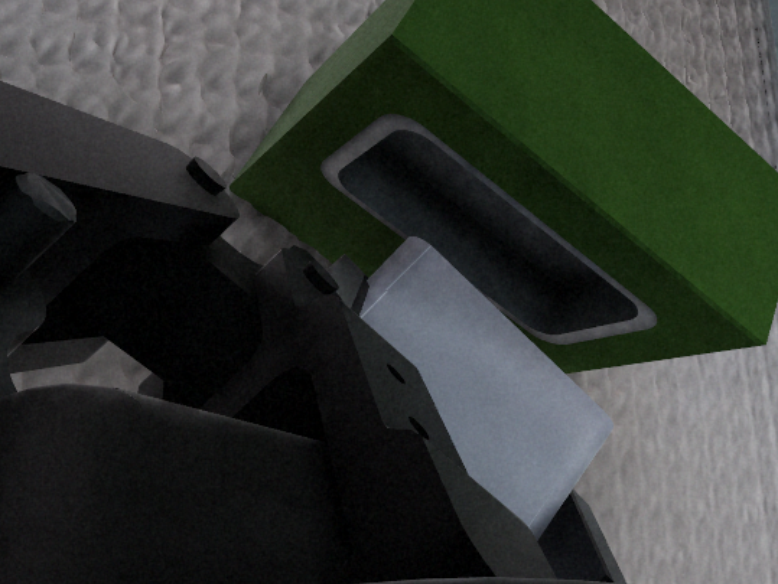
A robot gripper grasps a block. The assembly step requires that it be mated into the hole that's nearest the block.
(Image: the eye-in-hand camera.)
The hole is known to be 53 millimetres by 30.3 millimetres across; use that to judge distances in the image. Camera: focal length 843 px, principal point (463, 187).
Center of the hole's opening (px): (484, 244)
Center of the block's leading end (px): (490, 344)
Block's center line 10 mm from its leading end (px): (457, 384)
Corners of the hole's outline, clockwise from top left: (329, 177), (406, 121), (650, 315), (543, 337)
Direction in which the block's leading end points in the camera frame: [0.61, -0.63, 0.49]
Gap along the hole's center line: 9.1 mm
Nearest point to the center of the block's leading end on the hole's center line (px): (463, 287)
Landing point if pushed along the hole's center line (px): (509, 303)
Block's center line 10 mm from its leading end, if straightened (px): (469, 391)
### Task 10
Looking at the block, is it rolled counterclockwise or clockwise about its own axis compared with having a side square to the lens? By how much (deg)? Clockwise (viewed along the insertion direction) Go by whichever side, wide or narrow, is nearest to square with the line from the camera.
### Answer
Clockwise, 9°
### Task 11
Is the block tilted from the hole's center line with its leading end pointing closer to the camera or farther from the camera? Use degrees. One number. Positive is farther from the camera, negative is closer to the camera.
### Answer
+1
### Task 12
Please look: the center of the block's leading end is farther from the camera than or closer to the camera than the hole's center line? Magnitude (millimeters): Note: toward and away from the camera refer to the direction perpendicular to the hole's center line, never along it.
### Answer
Farther, 17.4 mm
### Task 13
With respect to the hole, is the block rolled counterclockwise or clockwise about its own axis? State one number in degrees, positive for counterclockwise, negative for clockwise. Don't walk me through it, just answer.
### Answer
+12
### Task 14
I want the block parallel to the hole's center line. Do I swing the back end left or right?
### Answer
Right
